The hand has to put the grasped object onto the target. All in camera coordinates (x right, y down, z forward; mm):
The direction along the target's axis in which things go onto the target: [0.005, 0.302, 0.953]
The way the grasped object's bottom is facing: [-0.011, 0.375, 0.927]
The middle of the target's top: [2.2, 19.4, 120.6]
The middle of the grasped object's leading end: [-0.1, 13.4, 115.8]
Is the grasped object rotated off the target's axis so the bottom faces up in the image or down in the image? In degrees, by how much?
down, 4.5°

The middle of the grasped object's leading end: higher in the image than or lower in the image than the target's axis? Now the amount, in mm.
higher, 4 mm

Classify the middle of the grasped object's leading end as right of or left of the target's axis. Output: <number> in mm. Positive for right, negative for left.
-2

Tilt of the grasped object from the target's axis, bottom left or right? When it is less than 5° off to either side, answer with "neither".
neither
